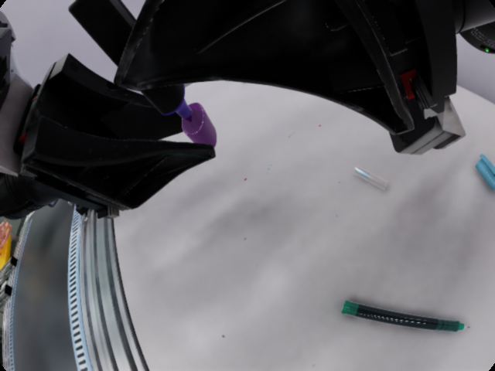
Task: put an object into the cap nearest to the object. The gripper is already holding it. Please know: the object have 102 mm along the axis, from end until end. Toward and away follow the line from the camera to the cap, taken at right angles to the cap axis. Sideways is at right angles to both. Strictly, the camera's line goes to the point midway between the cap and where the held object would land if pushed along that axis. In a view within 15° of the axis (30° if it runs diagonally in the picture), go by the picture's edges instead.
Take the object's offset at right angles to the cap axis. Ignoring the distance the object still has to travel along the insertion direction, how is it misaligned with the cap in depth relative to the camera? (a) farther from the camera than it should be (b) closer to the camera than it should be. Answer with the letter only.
b
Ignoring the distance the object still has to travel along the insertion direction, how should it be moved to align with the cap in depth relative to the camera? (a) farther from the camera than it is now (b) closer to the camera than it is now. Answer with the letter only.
a
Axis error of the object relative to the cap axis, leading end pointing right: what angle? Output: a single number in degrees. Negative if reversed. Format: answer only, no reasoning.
2
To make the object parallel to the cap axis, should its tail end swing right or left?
Right
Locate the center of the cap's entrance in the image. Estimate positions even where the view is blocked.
(192, 117)
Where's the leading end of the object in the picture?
(191, 119)
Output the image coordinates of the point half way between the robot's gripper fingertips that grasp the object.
(154, 66)
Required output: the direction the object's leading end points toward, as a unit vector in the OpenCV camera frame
[0.21, 0.26, 0.94]
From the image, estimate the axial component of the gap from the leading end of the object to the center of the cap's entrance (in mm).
3
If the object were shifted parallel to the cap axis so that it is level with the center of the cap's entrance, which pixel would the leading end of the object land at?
(192, 121)
